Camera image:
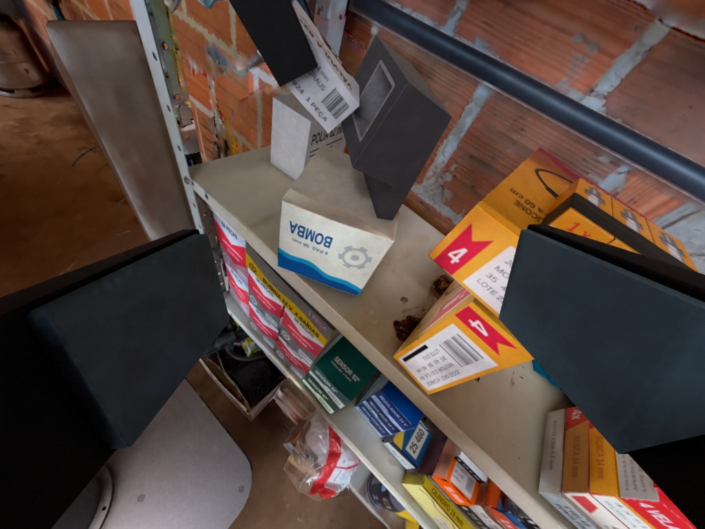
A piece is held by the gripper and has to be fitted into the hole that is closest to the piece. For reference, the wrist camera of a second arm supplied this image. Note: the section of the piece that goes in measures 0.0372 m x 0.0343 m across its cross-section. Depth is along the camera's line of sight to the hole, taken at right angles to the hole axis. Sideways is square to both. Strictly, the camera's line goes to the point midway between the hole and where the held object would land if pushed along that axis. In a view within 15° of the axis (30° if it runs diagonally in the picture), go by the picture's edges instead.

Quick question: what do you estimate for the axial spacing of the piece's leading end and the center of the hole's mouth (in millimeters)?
7.9

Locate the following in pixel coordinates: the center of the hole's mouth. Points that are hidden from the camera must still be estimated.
(370, 101)

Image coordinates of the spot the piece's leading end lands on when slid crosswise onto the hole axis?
(361, 95)

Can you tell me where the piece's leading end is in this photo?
(343, 110)

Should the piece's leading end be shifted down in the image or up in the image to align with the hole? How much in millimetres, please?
15.3 mm up

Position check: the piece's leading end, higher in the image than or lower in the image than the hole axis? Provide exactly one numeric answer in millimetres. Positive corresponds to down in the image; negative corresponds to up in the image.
15.3

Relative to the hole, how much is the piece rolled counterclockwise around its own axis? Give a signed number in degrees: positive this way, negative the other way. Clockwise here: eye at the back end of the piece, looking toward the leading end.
-6

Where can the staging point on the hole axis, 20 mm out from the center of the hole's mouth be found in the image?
(348, 86)

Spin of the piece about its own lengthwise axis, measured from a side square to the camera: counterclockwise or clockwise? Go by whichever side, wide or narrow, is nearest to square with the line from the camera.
clockwise

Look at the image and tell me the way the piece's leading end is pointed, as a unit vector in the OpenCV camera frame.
[0.63, 0.44, 0.65]

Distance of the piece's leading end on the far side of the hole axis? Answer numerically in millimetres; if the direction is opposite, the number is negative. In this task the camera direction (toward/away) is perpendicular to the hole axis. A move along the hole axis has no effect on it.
24.6
